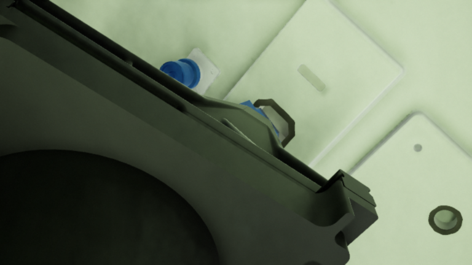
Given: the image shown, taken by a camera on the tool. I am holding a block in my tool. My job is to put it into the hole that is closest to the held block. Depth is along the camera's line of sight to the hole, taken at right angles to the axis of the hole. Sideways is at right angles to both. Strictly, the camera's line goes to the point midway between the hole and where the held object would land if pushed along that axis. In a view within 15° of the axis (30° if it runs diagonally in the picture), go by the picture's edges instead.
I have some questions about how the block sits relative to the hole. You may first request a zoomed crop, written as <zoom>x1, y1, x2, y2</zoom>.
<zoom>230, 80, 330, 180</zoom>
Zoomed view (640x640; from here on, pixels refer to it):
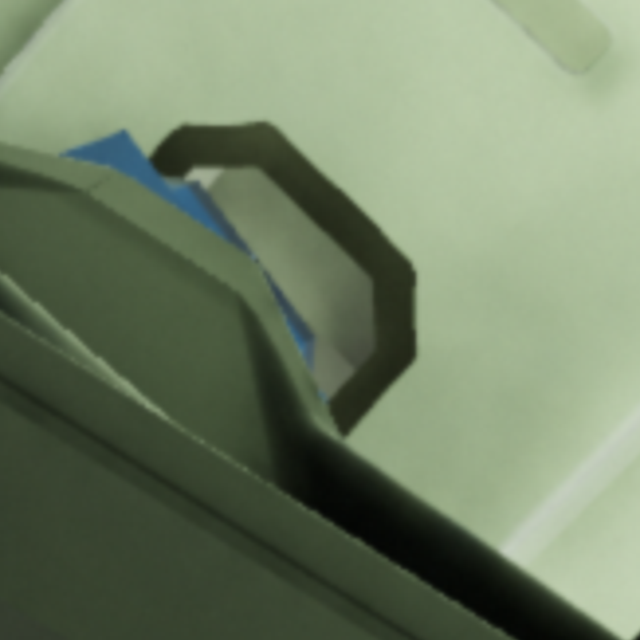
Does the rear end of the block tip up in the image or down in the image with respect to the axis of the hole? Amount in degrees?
0°
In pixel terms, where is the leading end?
(212, 294)
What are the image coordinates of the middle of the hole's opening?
(270, 272)
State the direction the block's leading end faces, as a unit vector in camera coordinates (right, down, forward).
[0.39, -0.18, 0.90]
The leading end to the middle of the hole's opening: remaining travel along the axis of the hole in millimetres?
15.9 mm
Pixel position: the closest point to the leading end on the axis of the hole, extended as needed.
(192, 312)
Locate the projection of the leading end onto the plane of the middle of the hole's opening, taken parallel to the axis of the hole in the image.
(289, 255)
